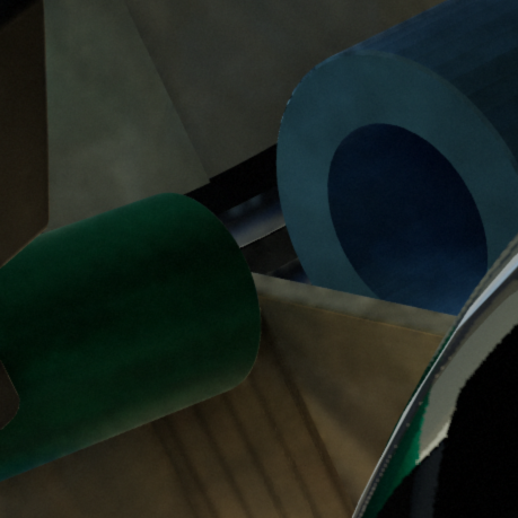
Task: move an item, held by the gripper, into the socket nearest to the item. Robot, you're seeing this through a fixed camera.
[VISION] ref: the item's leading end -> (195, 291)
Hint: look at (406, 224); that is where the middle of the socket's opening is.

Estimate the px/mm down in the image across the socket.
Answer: 7.2
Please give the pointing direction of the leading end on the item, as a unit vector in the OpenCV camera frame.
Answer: [0.70, -0.29, 0.65]
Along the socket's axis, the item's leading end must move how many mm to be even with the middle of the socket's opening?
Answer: 36.3 mm
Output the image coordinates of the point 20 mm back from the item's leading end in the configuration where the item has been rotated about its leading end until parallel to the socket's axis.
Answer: (84, 350)
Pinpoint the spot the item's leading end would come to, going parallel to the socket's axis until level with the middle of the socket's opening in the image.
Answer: (380, 192)
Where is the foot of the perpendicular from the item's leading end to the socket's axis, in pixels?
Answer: (222, 324)
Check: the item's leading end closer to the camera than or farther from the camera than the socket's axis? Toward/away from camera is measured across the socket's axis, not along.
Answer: Farther
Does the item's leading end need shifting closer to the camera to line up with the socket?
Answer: Yes
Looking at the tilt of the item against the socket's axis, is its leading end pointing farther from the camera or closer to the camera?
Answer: Closer
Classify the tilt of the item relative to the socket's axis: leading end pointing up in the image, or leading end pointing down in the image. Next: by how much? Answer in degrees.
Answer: 6° down
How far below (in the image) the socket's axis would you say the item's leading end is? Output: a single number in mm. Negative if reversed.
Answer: -5.5
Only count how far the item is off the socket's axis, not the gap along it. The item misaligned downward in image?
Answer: No
